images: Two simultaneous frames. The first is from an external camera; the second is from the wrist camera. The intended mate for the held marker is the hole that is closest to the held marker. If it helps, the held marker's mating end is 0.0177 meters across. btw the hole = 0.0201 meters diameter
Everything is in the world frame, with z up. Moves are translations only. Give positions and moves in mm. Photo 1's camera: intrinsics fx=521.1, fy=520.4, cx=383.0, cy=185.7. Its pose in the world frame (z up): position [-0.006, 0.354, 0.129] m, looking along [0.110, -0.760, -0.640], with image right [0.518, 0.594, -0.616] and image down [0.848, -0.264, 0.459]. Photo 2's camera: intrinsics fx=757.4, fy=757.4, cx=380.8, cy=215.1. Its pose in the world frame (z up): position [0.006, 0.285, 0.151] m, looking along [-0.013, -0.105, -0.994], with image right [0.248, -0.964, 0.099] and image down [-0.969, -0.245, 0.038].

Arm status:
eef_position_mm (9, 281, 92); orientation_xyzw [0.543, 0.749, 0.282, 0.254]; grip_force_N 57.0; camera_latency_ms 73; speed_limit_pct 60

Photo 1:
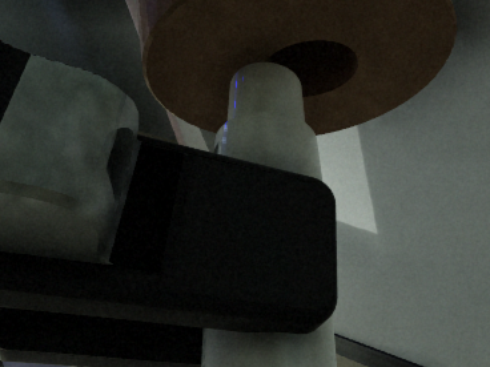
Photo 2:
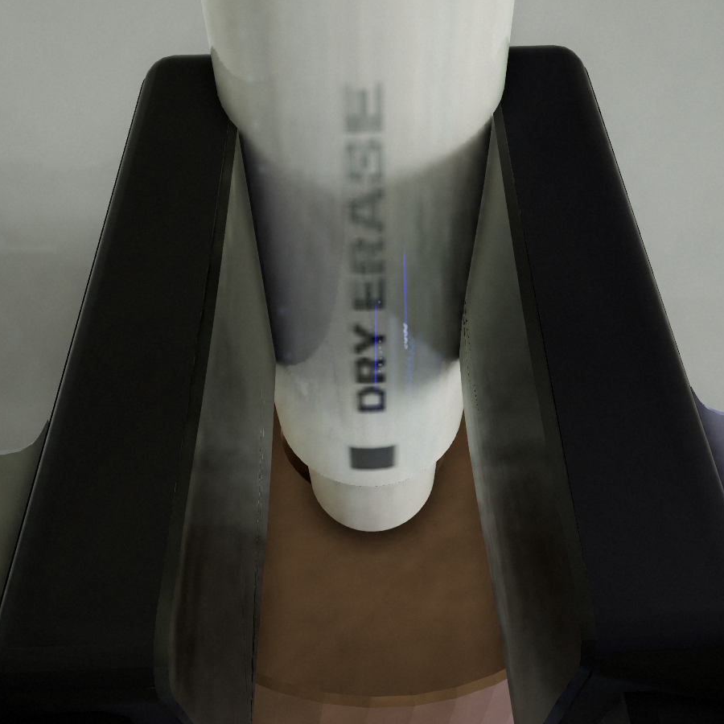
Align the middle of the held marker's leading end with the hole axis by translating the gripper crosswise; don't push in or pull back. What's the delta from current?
(5, 1, -9)
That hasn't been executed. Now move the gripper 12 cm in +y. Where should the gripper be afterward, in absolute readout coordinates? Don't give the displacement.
(9, 401, 92)
